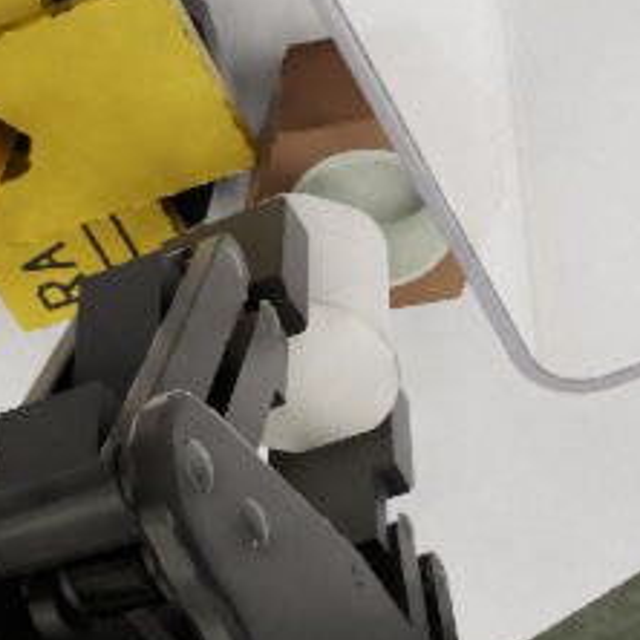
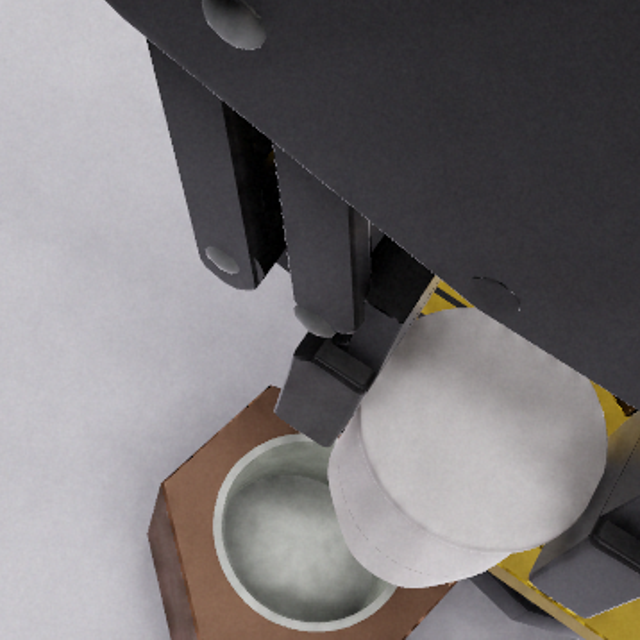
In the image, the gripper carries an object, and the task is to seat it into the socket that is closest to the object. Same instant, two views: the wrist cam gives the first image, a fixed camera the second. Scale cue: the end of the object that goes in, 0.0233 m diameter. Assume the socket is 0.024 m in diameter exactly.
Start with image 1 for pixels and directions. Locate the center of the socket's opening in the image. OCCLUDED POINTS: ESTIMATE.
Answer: (370, 221)
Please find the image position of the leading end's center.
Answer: (305, 259)
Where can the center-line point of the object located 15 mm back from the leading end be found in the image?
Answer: (301, 327)
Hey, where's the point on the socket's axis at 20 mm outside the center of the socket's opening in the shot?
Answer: (368, 303)
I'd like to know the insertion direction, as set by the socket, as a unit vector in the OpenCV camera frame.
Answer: [0.08, -0.42, 0.90]
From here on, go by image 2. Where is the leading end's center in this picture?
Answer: (421, 492)
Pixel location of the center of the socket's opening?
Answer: (312, 528)
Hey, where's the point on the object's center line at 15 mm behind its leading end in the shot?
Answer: (455, 455)
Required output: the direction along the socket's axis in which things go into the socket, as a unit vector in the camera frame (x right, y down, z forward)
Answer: [-0.13, 0.46, 0.88]
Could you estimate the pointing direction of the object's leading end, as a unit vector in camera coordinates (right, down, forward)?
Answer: [-0.11, 0.45, 0.89]
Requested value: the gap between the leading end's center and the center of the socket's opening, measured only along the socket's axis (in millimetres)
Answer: 16.4
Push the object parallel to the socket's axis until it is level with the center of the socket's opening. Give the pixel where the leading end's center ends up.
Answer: (388, 527)
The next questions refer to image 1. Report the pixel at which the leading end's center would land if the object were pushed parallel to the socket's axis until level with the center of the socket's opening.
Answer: (311, 193)
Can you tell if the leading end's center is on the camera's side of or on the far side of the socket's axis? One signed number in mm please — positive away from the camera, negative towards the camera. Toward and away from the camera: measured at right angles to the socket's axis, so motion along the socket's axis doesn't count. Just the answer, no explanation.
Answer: -4.5
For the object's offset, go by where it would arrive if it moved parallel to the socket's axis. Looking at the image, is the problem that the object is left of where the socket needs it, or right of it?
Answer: It's left of it.
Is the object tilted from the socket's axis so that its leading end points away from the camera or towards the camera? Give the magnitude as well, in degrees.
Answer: 0°
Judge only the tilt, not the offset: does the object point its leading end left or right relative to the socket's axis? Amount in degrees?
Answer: 1° left
